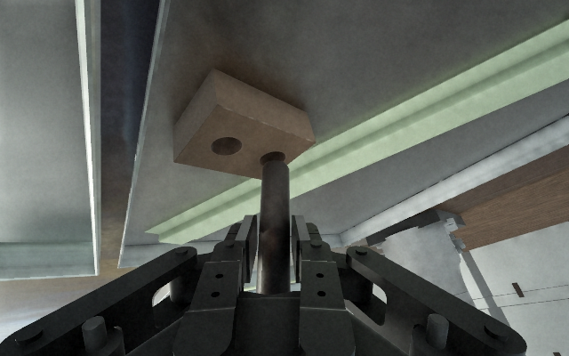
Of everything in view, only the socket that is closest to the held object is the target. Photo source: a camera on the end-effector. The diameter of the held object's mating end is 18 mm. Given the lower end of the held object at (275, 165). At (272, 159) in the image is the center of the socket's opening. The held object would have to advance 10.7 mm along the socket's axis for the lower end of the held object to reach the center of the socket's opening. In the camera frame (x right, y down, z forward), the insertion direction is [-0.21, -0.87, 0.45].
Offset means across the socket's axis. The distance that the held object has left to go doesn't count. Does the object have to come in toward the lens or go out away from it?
out
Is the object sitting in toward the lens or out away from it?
in
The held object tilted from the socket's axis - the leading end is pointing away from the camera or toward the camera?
Toward
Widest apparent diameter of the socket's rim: 27 px
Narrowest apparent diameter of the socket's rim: 14 px
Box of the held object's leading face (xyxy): [263, 159, 288, 170]
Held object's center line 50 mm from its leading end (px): (274, 242)
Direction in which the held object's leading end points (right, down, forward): [0.01, -0.92, 0.40]
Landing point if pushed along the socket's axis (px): (272, 152)
